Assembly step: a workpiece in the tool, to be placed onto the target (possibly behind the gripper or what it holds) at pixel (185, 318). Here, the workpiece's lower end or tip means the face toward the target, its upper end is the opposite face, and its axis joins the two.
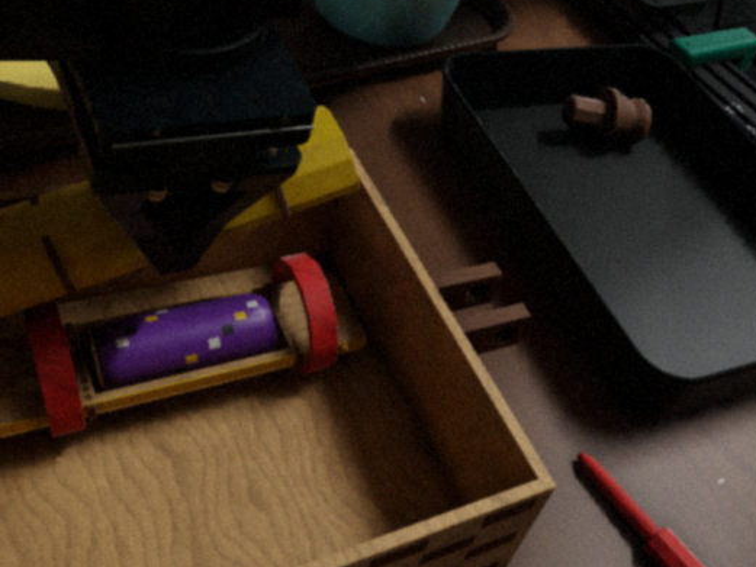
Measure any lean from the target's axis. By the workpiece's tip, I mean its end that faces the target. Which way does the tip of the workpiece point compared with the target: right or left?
Right
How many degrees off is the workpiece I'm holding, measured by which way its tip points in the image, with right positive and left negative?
12.5°
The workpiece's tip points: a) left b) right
b
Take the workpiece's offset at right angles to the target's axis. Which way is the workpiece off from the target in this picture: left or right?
left
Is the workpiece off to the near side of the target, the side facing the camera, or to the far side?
far
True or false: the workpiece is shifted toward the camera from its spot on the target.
False
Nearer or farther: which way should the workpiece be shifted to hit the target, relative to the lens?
Nearer
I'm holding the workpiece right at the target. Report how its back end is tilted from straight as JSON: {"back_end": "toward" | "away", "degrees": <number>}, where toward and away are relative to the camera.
{"back_end": "toward", "degrees": 8.4}
